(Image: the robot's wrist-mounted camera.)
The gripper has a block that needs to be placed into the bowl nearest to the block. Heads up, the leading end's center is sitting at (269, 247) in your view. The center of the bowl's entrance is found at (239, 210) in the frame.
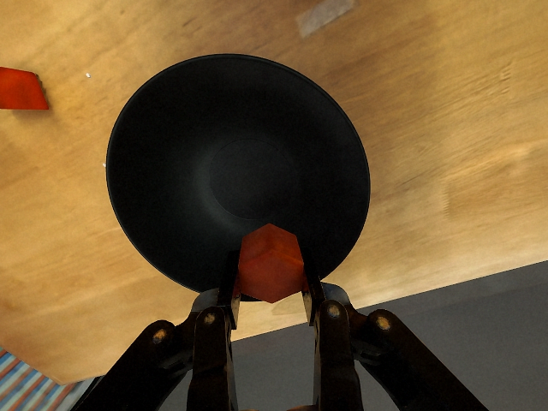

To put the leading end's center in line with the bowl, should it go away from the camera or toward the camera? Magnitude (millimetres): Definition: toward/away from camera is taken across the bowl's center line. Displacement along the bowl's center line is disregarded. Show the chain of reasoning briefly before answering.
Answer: Leading end at (269, 247), bowl at (239, 210)
Gap along the axis ≈ 7.1 mm
Pushed straight in, it lands at (270, 241)
Its miss has a component of 24.1 px away from the camera
Scale that way ≈ 1.25 px/mm
Offset = 24.1 / 1.25 = 19.3 mm
Answer: toward, 19.3 mm

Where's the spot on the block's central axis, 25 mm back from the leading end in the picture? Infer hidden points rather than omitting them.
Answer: (271, 275)

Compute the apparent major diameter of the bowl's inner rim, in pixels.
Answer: 264 px

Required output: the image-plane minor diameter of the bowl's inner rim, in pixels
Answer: 236 px

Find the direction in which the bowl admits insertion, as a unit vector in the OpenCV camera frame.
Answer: [0.02, -0.41, 0.91]

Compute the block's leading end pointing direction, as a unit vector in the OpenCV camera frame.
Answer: [-0.05, -0.42, 0.91]
